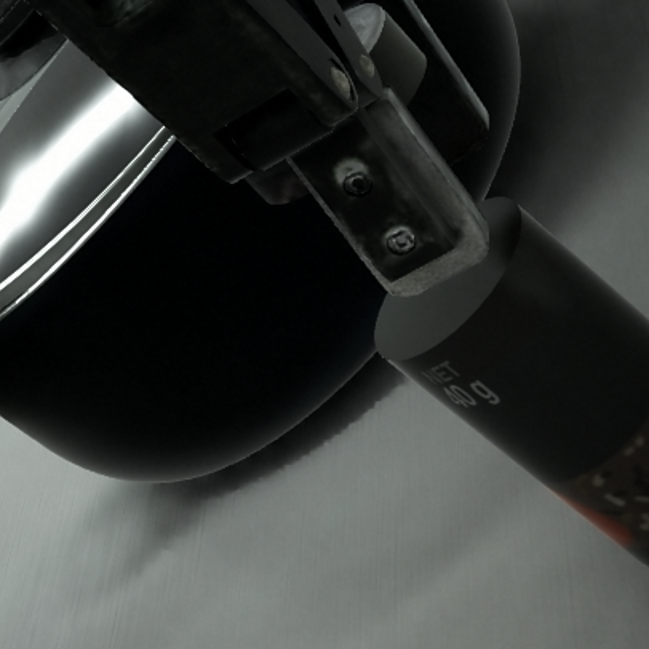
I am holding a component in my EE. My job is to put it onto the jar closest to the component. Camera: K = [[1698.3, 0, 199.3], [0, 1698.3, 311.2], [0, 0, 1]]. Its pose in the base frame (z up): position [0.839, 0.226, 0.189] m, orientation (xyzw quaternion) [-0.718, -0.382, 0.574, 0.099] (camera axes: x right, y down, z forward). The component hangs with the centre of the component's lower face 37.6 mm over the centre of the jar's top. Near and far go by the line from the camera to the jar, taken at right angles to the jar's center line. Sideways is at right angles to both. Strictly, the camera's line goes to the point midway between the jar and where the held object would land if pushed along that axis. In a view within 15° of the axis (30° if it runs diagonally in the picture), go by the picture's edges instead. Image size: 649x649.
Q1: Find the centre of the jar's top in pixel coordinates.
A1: [445, 277]
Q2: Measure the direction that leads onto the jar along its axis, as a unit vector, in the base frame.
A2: [0.00, 0.00, -1.00]
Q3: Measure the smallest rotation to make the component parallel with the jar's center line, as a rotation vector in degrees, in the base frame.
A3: [6, 2, 0]
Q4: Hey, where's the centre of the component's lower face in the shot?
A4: [342, 126]
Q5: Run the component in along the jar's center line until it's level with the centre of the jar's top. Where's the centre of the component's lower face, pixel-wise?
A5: [480, 244]
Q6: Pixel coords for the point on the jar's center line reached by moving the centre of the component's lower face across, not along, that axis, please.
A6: [307, 162]
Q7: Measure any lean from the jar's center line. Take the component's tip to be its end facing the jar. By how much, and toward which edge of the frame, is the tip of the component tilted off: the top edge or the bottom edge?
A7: 6° toward the bottom edge
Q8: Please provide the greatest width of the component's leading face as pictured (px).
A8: 214 px
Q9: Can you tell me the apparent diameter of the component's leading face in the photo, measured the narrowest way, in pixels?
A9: 64 px
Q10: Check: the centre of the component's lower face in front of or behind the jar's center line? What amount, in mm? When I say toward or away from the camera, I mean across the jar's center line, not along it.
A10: In front, 2.2 mm
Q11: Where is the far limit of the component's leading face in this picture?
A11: [318, 108]
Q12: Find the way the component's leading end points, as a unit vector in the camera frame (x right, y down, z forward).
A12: [0.68, 0.66, 0.32]
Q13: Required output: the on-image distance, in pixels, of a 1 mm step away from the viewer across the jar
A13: 2.1
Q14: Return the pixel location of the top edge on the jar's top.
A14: [513, 199]
